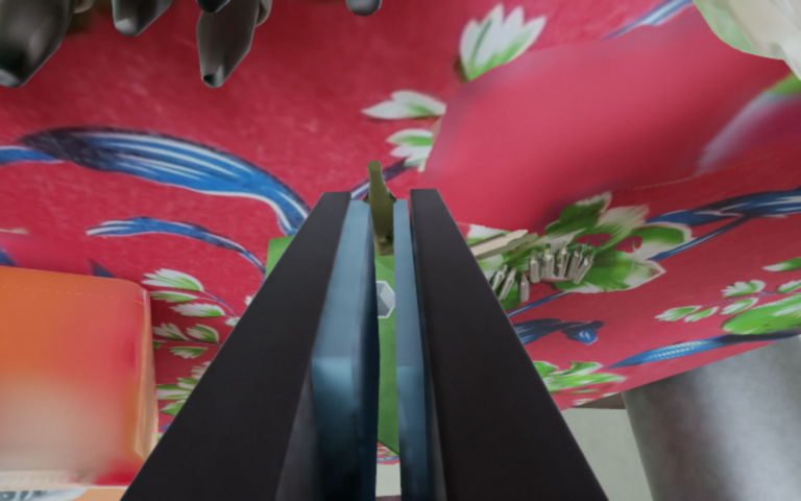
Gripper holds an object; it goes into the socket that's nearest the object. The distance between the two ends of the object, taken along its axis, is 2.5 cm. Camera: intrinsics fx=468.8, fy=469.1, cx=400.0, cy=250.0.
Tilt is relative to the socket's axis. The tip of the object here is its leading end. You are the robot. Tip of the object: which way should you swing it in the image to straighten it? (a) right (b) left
b
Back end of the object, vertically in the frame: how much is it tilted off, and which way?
7°, up
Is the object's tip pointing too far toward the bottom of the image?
Yes
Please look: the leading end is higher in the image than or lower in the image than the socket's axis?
higher
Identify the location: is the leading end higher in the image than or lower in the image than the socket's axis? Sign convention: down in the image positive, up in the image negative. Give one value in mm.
-3
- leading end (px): (387, 246)
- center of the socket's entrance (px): (374, 299)
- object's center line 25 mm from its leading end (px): (373, 164)
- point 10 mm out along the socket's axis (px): (377, 290)
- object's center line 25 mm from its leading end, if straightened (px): (407, 185)
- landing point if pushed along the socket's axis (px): (373, 287)
